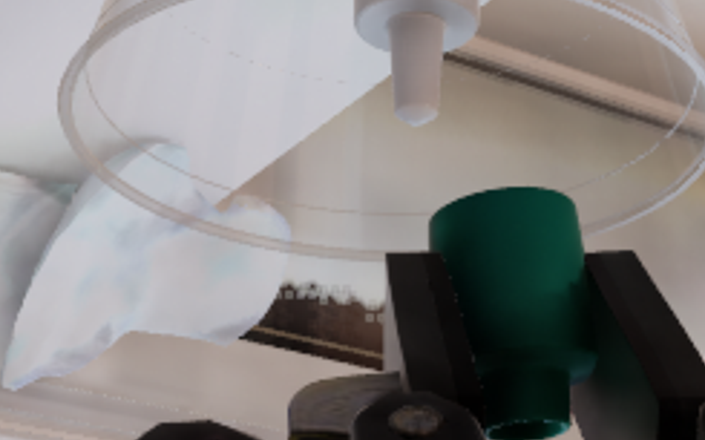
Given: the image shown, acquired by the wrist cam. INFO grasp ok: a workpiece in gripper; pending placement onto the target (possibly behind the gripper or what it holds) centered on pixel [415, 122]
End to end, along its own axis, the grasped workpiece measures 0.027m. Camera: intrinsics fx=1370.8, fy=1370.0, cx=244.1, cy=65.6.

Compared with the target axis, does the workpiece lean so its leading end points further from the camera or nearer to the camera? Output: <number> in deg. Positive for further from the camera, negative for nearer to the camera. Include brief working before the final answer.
If it were straight, the workpiece would be seen about 67° from end-on
It's seen about 66° from end-on
Its rear end leans 67 - 66 = 1° nearer to the camera, so its leading end points further from the camera
Final answer: 1
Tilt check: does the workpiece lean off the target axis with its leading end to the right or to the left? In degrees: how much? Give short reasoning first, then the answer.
Leading end at [500, 213]
20 mm back along its center line: [518, 370]
If it were straight, that would be at [504, 371]
The difference has a component of 13.1 px to the right
At about 8.71 px/mm, that's 13.1 / 8.71 = 1.5 mm
Its rear end leans asin(1.5 / 20) = 4° that way, so its leading end points to the left
Final answer: 4° left
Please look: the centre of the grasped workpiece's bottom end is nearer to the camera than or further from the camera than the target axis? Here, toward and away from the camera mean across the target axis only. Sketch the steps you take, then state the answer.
Leading end at [500, 213], target at [415, 122]
Gap along the axis ≈ 17.8 mm
Pushed straight on, it lands at [497, 87]
Its miss has a component of 34.4 px nearer to the camera
Scale that way ≈ 3.45 px/mm
Offset = 34.4 / 3.45 = 10.0 mm
Final answer: nearer
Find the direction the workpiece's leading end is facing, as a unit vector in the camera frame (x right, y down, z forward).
[0.00, -0.86, 0.52]
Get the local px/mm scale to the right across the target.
7.3
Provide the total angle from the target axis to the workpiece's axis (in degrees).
5
